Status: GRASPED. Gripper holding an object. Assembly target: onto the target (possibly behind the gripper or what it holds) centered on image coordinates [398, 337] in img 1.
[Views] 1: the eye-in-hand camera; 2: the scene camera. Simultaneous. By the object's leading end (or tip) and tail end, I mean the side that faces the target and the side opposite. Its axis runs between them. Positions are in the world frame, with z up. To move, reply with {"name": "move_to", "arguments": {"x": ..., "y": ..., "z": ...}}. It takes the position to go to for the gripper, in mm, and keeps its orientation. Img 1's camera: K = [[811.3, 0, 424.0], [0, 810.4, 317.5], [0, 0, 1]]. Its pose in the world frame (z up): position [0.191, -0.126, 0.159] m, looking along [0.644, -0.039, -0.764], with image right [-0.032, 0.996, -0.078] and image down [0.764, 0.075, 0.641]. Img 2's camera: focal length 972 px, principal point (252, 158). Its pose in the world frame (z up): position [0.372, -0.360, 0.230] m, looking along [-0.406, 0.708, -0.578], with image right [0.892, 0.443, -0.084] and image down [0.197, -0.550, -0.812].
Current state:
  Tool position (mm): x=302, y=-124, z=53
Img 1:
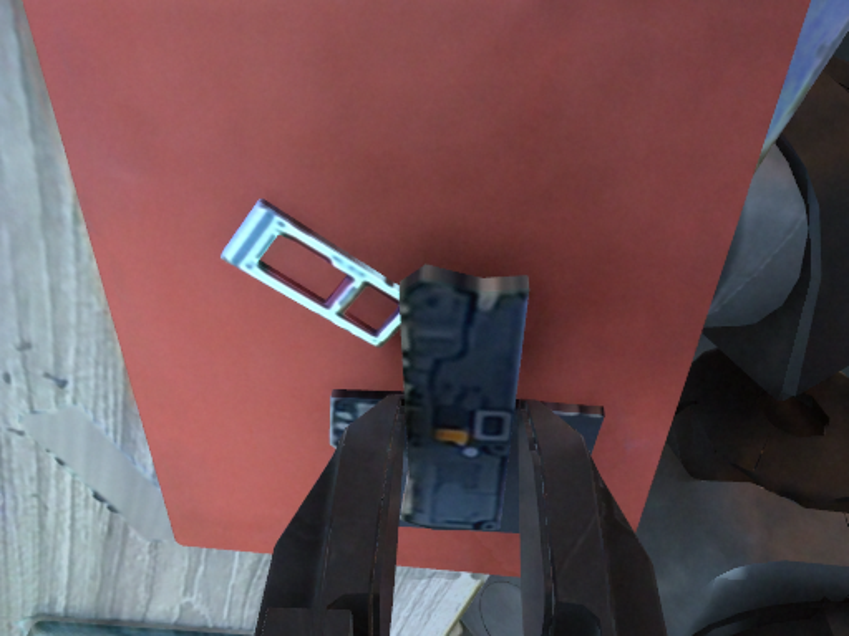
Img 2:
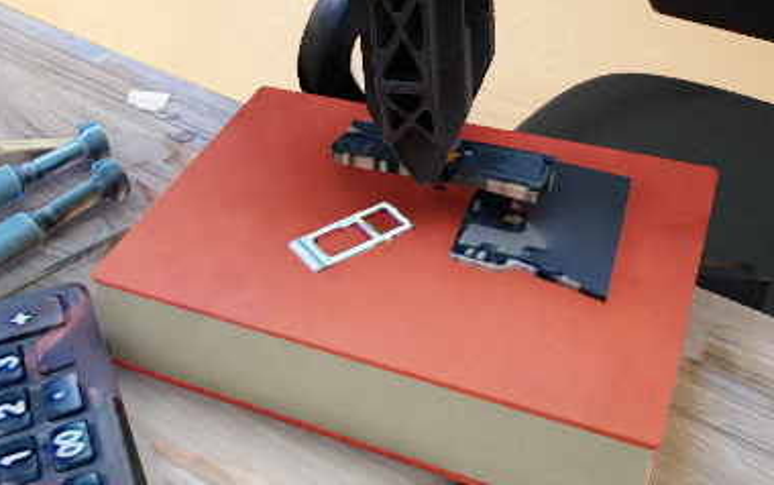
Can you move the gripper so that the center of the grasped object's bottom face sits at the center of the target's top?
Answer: {"name": "move_to", "arguments": {"x": 298, "y": -136, "z": 39}}
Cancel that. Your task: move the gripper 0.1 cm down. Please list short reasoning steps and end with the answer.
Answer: Now at x=302, y=-124, z=53
Move by x=0, y=0, z=-1
x: 302 + 0 = 302
y: -124 + 0 = -124
z: 53 - 1 = 52
Answer: {"name": "move_to", "arguments": {"x": 302, "y": -124, "z": 52}}
